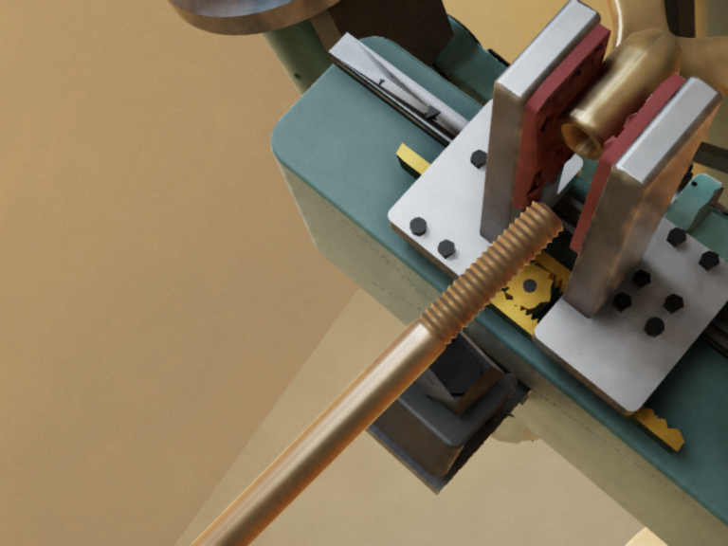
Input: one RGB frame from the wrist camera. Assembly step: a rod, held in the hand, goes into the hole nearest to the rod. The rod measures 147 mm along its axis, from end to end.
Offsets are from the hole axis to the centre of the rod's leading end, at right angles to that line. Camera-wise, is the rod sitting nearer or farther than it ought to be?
farther
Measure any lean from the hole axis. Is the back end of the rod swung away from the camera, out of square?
Yes
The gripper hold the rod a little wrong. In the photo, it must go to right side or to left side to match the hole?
Left side
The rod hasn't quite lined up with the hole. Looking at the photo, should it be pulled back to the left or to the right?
It should be pulled back to the left.
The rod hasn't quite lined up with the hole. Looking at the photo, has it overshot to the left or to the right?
It has overshot to the right.
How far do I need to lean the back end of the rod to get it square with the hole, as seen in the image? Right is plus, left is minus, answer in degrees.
4°
